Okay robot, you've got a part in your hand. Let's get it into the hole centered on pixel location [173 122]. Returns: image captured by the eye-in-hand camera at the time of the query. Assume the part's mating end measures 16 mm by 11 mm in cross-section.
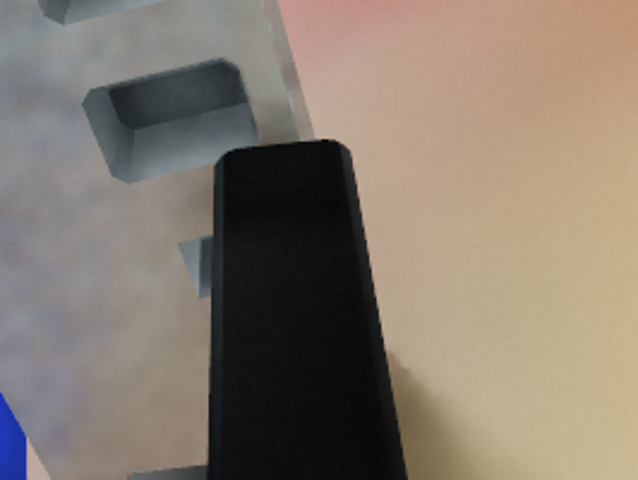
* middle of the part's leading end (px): (285, 174)
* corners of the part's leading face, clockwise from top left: (216, 144), (344, 130), (350, 204), (227, 217)
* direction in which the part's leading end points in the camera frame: [-0.11, -0.54, 0.84]
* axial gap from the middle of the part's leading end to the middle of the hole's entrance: 6.7 mm
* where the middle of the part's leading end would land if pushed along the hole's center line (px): (282, 144)
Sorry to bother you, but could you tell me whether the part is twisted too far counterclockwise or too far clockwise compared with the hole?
Clockwise
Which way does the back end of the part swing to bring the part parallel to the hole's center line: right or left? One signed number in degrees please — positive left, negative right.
-1
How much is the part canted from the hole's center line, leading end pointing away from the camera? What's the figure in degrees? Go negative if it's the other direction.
-1
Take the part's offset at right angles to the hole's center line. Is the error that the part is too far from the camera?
Yes
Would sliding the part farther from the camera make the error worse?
Yes
